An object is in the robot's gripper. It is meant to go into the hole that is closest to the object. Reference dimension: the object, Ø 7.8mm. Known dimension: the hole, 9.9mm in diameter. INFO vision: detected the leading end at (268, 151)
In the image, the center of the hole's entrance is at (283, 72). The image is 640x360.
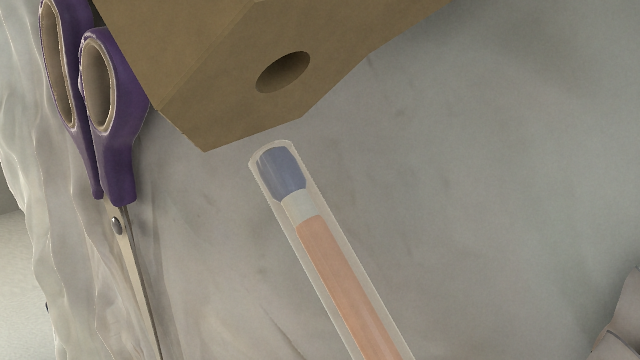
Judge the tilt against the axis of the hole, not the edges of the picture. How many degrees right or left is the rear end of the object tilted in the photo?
3° left.
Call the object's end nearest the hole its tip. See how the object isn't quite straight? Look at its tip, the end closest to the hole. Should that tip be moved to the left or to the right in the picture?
Left
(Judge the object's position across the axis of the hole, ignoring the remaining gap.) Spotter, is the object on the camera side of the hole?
No
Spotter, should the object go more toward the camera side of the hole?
Yes
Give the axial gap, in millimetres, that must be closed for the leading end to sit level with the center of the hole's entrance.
8 mm
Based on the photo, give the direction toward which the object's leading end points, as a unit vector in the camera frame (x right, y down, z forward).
[-0.48, -0.84, 0.26]
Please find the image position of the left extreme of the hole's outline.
(256, 90)
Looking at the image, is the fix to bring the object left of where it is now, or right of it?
The fix is to bring it right.
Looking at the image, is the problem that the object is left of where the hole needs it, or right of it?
It's left of it.
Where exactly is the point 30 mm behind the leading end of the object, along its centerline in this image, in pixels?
(363, 321)
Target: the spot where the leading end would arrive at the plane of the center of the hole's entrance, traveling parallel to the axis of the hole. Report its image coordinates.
(243, 110)
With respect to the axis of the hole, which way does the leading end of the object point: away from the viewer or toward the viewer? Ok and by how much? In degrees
Away, 1°
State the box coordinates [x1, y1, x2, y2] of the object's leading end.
[246, 137, 290, 164]
